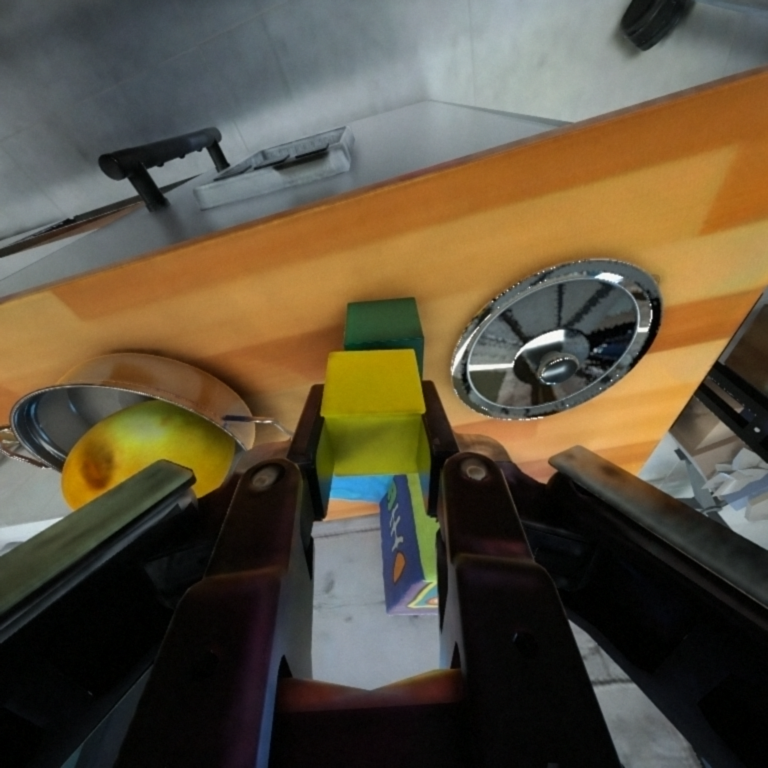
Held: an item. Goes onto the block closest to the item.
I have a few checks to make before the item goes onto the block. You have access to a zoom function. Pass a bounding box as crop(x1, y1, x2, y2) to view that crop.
crop(260, 250, 460, 450)
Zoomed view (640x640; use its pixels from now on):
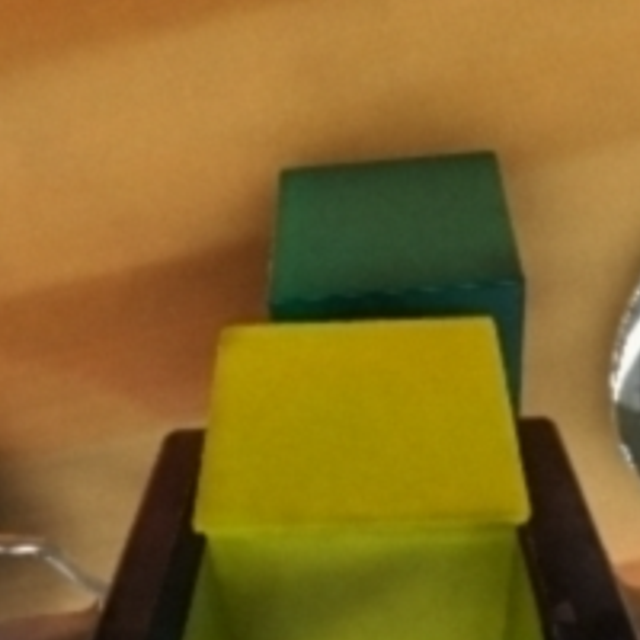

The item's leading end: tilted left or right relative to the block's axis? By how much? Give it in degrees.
0°

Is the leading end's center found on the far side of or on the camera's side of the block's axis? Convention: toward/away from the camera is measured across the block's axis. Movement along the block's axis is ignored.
camera's side

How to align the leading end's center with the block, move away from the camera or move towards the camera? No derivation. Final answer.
away

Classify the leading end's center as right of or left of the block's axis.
left

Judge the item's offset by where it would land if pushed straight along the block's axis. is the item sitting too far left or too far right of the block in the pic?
too far left

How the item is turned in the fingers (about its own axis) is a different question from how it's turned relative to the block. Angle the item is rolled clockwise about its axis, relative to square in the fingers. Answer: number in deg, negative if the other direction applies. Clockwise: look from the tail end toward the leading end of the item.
0

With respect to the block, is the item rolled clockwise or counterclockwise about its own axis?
clockwise

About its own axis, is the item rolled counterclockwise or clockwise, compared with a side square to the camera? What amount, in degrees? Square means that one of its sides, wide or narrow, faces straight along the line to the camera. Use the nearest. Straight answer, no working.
1° counterclockwise

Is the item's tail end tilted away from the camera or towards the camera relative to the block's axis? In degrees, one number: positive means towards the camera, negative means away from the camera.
+1

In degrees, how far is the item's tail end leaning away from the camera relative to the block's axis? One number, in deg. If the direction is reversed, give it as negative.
-1
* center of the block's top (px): [403, 388]
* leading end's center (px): [363, 427]
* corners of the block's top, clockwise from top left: [263, 297], [529, 277], [520, 465], [297, 481]
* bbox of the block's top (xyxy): [263, 277, 529, 481]
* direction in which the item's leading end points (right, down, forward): [-0.04, -0.68, 0.73]
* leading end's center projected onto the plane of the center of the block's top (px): [361, 385]
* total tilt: 1°
